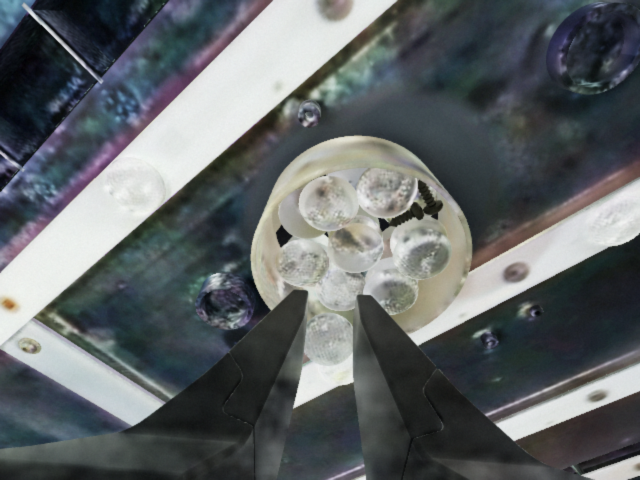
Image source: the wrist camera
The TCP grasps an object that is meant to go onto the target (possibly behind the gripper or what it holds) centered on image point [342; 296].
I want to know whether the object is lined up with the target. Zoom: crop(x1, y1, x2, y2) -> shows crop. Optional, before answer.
crop(250, 240, 400, 390)
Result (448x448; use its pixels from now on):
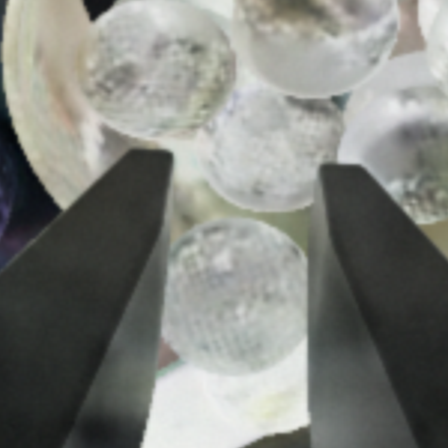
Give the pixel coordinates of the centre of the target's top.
[275, 170]
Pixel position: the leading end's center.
[233, 293]
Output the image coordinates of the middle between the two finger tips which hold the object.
[234, 204]
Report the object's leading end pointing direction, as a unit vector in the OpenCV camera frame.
[0.01, -0.17, 0.99]
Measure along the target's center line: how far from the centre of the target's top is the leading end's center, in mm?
8.2 mm
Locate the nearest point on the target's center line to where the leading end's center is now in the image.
[278, 227]
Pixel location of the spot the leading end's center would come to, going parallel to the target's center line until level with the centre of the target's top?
[233, 233]
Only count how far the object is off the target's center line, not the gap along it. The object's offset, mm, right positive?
-4.4 mm
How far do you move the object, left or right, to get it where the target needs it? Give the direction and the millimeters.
4.4 mm right
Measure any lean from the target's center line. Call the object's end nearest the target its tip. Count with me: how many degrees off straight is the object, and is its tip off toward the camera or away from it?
22 degrees, away from the camera.
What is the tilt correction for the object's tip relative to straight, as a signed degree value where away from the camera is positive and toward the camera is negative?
-22°
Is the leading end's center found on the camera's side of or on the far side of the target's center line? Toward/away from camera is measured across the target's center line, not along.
Far side
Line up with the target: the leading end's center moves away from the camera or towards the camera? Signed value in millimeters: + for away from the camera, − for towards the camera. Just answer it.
-8.1
